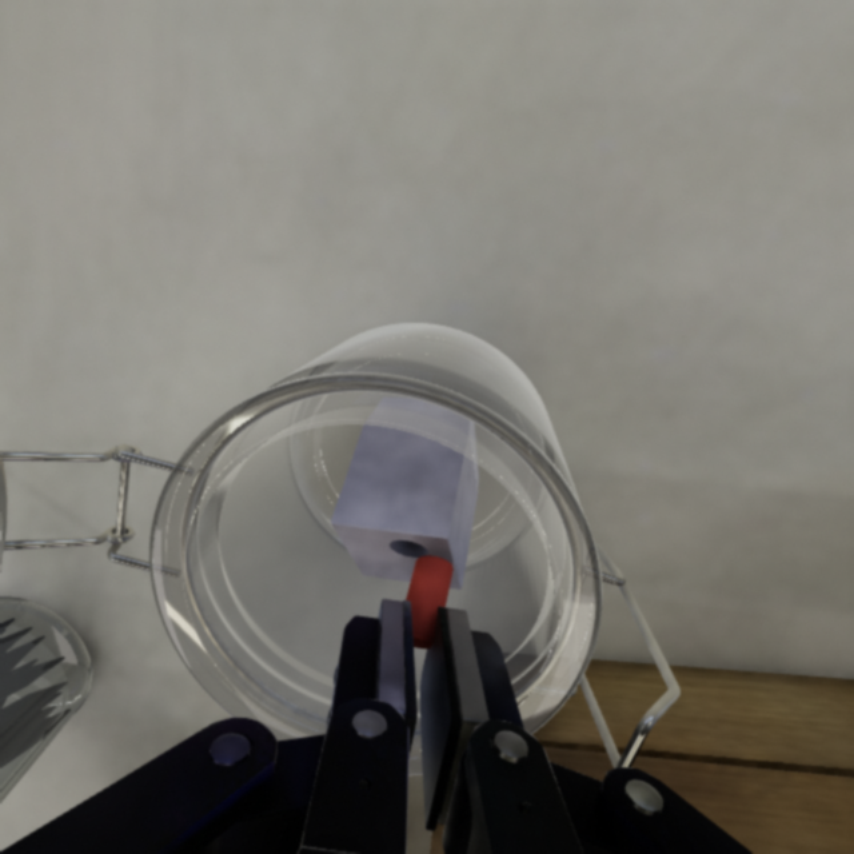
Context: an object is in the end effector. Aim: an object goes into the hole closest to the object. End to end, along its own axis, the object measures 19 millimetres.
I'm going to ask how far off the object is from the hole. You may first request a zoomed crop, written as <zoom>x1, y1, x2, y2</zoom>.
<zoom>340, 480, 520, 660</zoom>
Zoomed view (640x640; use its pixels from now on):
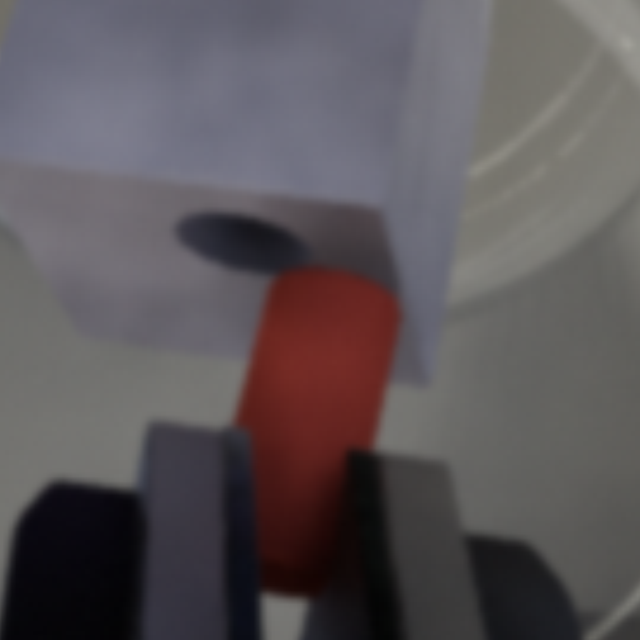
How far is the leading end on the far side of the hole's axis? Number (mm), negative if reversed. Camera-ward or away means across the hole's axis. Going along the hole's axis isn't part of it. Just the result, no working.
-2
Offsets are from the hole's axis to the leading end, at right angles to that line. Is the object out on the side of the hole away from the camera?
No
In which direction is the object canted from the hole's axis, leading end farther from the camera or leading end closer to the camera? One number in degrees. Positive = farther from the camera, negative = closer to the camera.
-0.3
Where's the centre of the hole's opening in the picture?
(244, 244)
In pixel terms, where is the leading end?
(337, 291)
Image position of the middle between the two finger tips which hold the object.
(270, 559)
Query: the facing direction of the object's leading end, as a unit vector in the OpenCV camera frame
[0.21, -0.80, 0.57]
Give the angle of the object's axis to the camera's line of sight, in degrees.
68.8°
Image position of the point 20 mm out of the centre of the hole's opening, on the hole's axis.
(175, 531)
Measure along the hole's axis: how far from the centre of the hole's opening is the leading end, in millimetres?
3 mm
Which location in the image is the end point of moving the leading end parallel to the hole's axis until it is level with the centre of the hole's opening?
(344, 257)
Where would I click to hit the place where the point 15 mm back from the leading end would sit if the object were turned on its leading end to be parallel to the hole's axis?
(292, 510)
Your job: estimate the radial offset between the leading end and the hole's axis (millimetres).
7 mm
